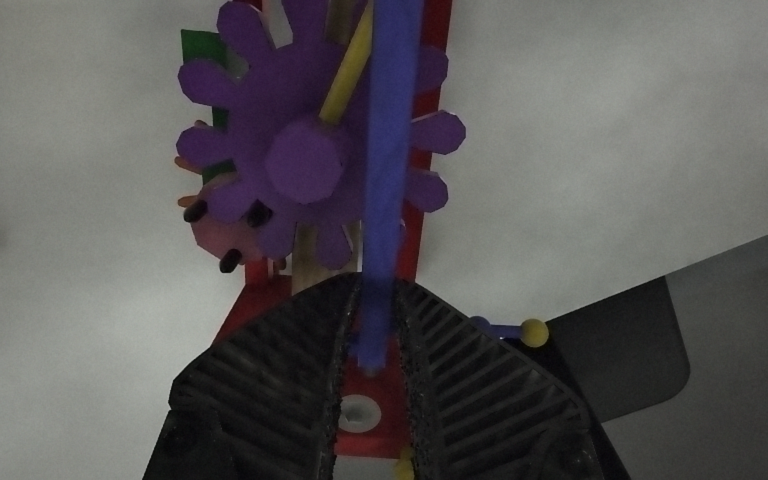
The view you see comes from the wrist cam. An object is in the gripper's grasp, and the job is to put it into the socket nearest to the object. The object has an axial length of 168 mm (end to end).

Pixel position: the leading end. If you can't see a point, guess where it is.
(370, 372)
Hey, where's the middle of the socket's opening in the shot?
(356, 413)
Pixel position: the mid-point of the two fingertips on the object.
(377, 274)
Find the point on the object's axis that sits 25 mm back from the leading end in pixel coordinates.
(374, 318)
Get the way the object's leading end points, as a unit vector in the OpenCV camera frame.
[-0.06, 0.78, 0.62]
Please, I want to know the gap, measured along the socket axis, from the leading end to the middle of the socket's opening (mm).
9
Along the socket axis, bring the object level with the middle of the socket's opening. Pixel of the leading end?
(368, 395)
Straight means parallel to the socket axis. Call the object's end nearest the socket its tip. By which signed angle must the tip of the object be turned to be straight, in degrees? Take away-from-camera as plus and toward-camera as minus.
-14°
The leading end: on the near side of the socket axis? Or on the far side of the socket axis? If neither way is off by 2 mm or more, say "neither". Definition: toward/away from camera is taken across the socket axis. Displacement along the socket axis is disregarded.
Far side
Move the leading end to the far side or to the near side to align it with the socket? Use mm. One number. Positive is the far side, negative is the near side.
-8
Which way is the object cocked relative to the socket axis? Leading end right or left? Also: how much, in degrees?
1° right
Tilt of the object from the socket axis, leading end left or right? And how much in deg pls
1° right
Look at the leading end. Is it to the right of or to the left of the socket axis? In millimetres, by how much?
3 mm right
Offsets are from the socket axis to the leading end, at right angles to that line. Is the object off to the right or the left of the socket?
It's off to the right.
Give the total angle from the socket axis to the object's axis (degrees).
14
